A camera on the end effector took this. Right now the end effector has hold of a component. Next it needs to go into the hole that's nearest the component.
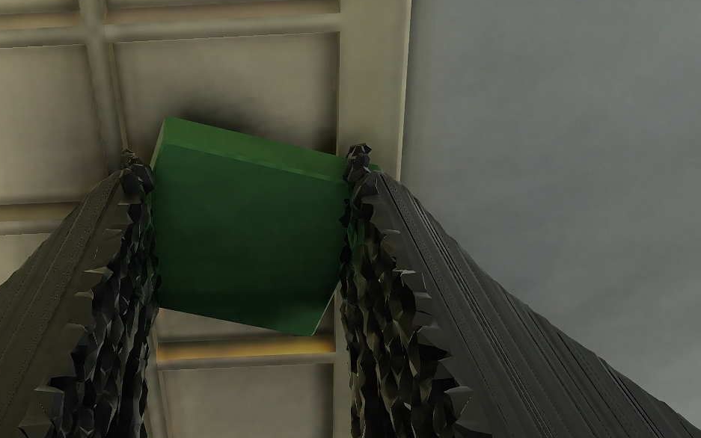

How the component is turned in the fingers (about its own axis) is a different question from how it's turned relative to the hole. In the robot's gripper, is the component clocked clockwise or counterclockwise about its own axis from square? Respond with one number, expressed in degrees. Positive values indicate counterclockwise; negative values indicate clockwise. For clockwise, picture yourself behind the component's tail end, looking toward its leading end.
-16.2
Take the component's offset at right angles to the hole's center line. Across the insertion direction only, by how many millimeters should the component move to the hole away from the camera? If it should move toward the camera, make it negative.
-6.1 mm
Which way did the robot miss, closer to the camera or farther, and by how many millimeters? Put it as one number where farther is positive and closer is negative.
+6.1 mm
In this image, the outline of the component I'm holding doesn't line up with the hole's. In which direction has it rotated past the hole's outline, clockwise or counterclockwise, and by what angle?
Clockwise, 19.5°.
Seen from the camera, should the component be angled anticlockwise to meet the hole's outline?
Yes
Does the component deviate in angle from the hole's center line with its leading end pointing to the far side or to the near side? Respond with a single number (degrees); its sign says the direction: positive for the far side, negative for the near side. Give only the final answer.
0.4
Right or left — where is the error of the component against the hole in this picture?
Right
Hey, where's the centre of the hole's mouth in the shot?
(229, 129)
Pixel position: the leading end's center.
(243, 220)
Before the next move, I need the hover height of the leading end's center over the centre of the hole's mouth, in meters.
0.0102 m
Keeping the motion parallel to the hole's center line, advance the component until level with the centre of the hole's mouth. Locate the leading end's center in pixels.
(243, 167)
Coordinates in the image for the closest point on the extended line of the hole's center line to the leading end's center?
(228, 182)
